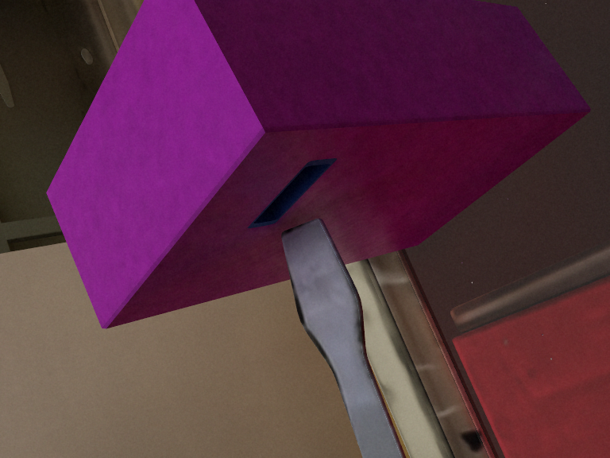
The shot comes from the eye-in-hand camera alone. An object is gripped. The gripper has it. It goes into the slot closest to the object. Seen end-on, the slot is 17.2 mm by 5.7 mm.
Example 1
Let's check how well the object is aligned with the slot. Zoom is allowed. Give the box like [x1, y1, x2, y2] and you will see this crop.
[120, 98, 480, 458]
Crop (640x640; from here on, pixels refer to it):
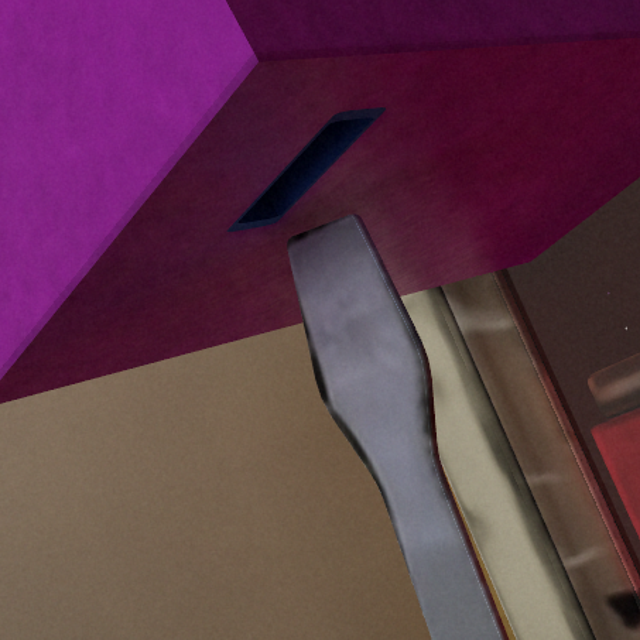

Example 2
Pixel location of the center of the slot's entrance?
[303, 172]

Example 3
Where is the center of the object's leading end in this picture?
[317, 221]

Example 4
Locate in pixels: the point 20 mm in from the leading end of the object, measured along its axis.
[387, 409]

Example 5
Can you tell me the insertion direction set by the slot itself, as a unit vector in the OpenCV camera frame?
[-0.45, -0.84, 0.29]

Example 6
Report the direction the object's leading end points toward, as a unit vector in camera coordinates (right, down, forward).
[-0.34, -0.92, 0.22]

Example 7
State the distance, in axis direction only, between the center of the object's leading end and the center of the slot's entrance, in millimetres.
1.8 mm

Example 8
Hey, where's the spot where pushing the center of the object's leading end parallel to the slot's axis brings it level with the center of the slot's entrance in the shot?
[310, 207]

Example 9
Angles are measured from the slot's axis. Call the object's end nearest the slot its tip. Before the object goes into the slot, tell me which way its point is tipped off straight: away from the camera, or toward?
Toward

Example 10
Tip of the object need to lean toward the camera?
No

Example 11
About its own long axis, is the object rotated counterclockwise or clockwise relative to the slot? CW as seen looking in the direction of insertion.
clockwise

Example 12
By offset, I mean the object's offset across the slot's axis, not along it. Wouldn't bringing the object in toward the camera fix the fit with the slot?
Yes

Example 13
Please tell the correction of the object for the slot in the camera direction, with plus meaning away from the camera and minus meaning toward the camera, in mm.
-9.9 mm
